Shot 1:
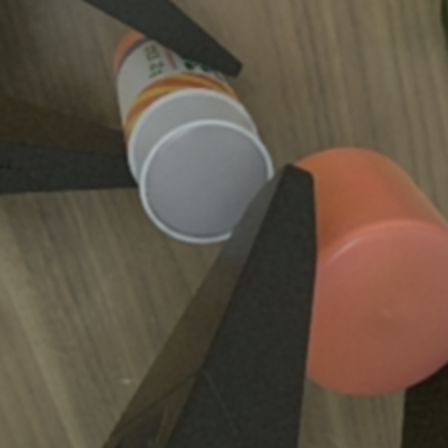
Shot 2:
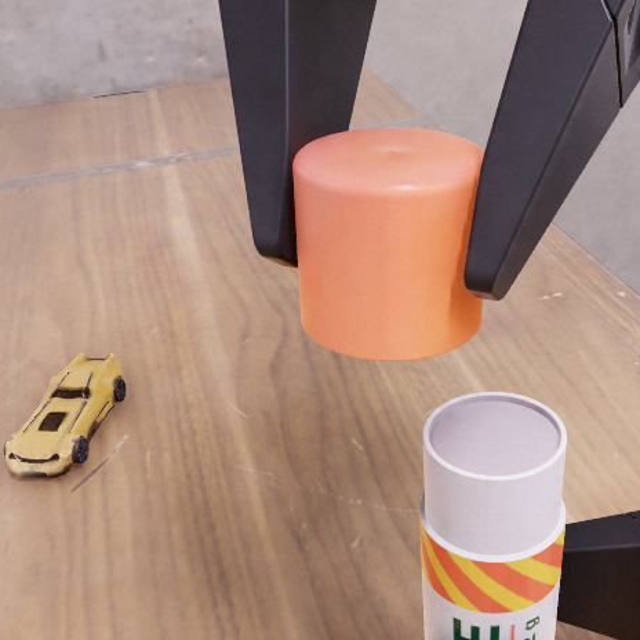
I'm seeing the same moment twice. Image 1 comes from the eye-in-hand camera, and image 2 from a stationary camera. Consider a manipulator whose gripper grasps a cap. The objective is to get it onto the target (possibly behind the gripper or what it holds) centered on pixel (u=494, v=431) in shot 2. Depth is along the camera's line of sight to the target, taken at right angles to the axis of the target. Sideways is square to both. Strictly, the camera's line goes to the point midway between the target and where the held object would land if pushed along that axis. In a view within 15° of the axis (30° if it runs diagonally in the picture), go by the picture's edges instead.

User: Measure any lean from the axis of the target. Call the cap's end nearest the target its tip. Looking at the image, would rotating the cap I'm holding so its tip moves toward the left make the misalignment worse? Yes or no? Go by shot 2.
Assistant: Yes

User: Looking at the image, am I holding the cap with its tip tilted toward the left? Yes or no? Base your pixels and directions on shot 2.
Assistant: Yes

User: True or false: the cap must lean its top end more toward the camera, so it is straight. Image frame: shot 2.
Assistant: True

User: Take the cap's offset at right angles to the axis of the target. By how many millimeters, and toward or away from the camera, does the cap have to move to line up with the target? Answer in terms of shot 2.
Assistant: 3.7 mm away from the camera.

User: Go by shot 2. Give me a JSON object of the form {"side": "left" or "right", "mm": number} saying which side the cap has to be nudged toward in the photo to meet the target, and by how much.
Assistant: {"side": "right", "mm": 16.2}
